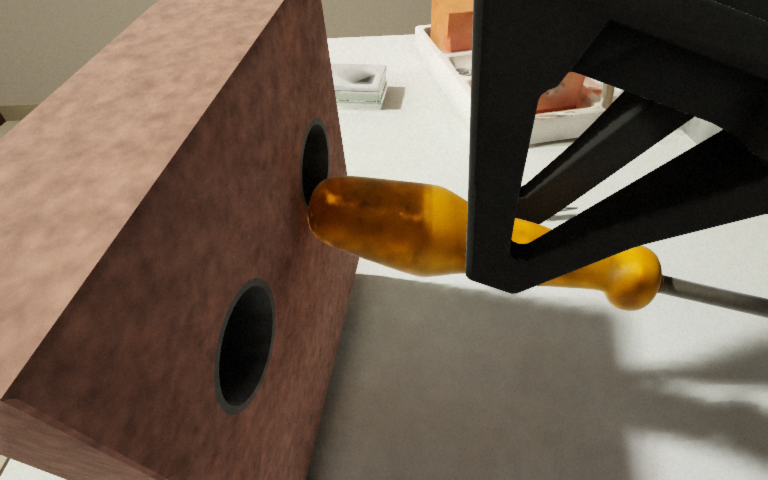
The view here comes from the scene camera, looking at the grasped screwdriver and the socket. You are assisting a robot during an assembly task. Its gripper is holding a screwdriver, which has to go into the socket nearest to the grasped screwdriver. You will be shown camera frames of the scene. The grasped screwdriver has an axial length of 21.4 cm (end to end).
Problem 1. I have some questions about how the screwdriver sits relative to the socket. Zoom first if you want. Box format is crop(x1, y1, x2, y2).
crop(170, 50, 490, 370)
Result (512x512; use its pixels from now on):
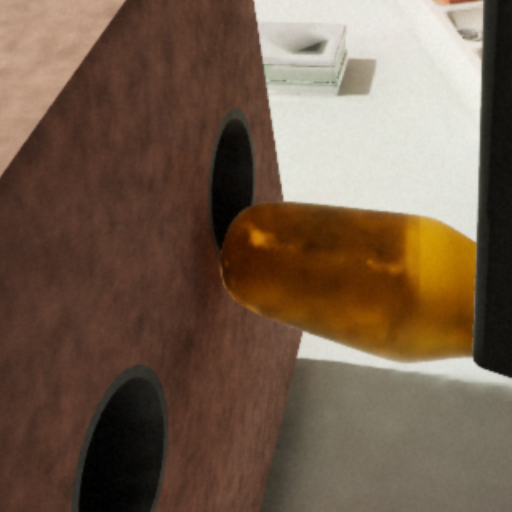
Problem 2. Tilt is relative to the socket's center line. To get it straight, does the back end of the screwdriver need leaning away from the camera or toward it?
Toward the camera
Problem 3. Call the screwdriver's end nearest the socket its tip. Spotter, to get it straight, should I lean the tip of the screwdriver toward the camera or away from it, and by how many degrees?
Away from the camera, 3.4°
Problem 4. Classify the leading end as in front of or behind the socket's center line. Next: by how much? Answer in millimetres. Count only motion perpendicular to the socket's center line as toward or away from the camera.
In front, 8.1 mm
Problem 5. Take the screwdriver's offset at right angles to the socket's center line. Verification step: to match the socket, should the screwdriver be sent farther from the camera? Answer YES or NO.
YES
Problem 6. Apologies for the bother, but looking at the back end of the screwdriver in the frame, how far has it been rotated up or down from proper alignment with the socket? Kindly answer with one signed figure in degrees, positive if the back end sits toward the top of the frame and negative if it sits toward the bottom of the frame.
-8.2°
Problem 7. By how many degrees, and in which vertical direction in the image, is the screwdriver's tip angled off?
8.2° up
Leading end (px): (226, 247)
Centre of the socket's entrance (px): (234, 189)
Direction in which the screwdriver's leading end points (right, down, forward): [-0.97, -0.22, 0.06]
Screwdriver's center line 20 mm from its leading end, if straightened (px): (339, 256)
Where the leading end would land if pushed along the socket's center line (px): (217, 246)
